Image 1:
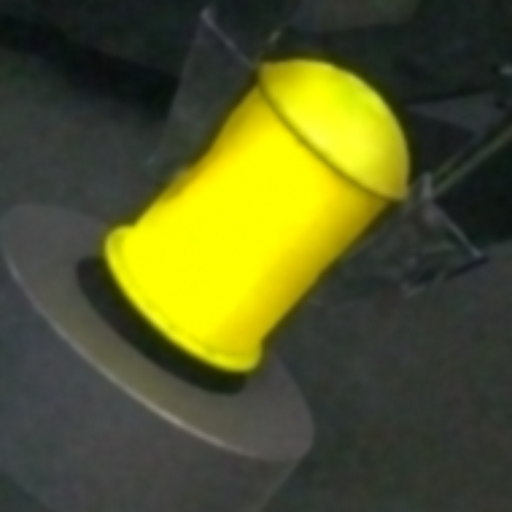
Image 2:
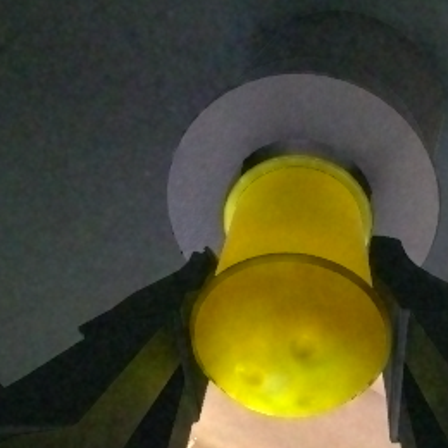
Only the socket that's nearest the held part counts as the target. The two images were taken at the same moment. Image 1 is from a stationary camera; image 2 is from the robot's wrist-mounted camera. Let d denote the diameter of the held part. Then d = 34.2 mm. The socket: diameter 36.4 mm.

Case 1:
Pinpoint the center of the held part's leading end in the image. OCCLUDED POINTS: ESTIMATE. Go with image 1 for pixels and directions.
(181, 301)
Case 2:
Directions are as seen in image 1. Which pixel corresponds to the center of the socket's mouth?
(162, 323)
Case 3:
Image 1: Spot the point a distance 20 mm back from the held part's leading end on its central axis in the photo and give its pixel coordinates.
(254, 219)
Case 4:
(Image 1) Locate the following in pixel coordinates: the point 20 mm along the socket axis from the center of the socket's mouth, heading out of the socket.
(229, 236)
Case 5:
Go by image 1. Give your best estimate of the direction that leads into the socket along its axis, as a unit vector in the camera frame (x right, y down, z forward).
[-0.60, 0.78, 0.19]
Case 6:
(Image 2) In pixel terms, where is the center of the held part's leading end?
(297, 222)
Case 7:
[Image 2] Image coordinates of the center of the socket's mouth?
(298, 211)
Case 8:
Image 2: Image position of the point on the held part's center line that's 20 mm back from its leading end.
(294, 269)
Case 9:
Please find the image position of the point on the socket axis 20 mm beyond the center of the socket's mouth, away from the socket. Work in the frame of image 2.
(289, 249)
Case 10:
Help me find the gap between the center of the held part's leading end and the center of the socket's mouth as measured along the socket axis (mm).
5
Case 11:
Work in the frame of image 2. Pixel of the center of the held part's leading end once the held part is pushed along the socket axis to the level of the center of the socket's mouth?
(299, 212)
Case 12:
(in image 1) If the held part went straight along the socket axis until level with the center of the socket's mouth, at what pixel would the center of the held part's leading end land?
(163, 324)
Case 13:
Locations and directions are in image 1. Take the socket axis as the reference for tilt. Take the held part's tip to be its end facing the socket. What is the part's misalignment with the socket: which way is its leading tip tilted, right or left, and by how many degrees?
Left, 4 degrees
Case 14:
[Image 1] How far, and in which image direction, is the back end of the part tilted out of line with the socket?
4° to the right
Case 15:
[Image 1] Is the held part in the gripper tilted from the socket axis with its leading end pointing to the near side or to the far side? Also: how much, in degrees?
4 degrees to the far side
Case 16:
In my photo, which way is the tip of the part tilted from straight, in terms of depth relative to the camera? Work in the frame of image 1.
Away from the camera
